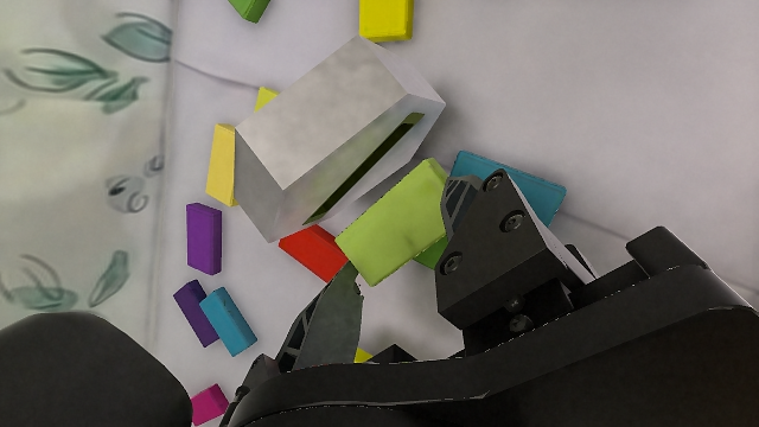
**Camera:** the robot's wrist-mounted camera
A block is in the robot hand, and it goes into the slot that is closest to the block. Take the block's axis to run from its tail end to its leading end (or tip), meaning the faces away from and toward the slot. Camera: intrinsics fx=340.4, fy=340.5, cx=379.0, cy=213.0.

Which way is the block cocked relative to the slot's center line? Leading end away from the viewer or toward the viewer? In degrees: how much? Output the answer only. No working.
2° toward
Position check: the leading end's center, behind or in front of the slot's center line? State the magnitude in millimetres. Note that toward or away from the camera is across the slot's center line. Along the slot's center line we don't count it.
Hard to tell from this view: probably between 1 mm behind and 12 mm behind. I'd look again from closer, or from another side.
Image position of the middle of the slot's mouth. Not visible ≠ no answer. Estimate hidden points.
(359, 173)
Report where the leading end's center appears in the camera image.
(380, 199)
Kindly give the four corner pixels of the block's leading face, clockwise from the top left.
(332, 239), (425, 157), (433, 155), (344, 232)
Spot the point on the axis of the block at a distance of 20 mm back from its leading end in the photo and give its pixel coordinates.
(406, 233)
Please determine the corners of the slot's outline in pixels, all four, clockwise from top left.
(401, 123), (414, 123), (327, 211), (309, 218)
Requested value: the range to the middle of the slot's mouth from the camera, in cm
15.9 cm
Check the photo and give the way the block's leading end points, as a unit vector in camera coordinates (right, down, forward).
[-0.62, -0.78, 0.08]
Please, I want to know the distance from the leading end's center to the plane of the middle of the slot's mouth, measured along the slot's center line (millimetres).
15
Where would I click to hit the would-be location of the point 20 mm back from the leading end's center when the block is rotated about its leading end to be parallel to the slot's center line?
(407, 233)
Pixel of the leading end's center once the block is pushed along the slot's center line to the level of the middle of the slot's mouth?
(360, 174)
